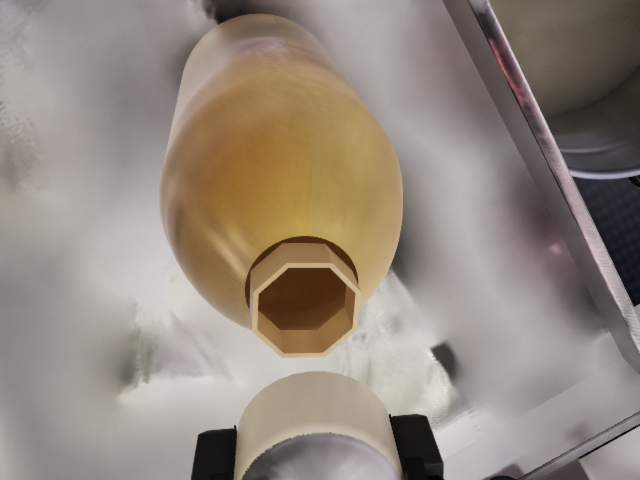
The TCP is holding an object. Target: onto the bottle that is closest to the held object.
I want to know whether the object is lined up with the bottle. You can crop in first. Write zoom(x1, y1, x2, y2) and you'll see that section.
zoom(130, 150, 460, 480)
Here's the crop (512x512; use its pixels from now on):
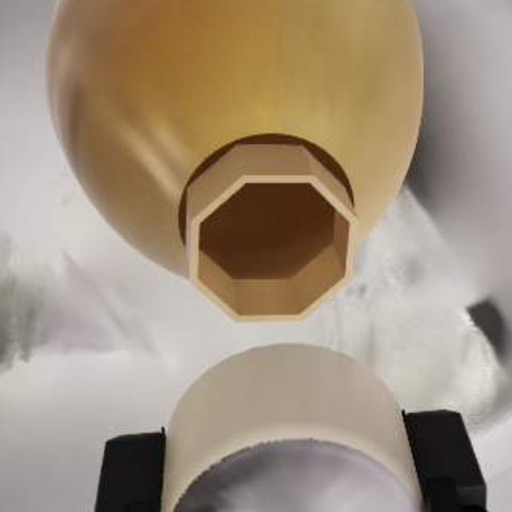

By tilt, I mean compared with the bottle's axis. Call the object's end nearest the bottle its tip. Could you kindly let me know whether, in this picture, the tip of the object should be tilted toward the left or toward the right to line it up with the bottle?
The tip should be tilted toward the left.

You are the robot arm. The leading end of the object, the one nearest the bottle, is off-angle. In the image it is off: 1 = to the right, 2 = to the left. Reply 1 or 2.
1
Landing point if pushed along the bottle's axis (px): [261, 323]
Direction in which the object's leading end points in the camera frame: [-0.05, -0.34, 0.94]
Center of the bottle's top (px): [273, 250]

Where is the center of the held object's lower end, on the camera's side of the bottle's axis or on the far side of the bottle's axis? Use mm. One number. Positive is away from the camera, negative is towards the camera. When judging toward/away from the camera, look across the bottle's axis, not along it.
14

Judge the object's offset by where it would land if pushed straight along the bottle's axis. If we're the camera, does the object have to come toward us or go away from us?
toward us

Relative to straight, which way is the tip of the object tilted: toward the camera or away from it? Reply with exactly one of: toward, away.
away

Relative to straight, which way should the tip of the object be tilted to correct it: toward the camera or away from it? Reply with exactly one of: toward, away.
toward
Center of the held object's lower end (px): [286, 444]
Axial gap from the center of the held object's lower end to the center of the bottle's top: 34 mm
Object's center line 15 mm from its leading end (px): [290, 507]
